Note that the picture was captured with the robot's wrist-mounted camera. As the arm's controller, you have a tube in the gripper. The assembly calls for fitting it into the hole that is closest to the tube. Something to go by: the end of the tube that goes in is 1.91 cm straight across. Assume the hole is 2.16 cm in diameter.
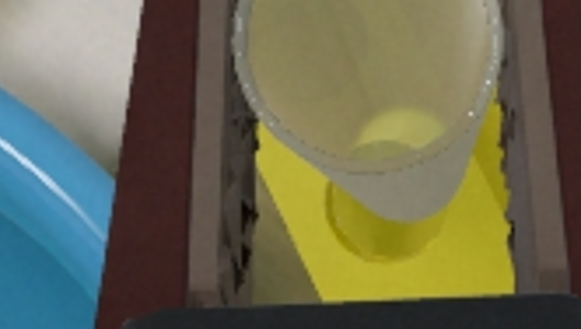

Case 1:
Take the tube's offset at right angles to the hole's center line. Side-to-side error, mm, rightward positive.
4.1 mm
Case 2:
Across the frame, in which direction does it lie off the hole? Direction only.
right
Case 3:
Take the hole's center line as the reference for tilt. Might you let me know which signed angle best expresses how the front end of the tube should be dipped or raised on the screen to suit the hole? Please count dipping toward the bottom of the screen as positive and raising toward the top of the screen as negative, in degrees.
-2°
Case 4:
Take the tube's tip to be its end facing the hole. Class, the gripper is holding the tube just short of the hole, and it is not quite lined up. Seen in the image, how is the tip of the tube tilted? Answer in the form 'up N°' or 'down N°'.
down 2°
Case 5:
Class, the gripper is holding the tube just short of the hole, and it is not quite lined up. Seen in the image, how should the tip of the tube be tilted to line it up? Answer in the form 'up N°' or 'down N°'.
up 2°
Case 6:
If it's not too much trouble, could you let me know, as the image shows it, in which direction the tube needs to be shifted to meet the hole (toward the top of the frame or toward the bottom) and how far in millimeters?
Toward the bottom of the frame, 6.5 mm
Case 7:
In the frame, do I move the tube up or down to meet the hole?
down
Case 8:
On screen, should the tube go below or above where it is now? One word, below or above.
below
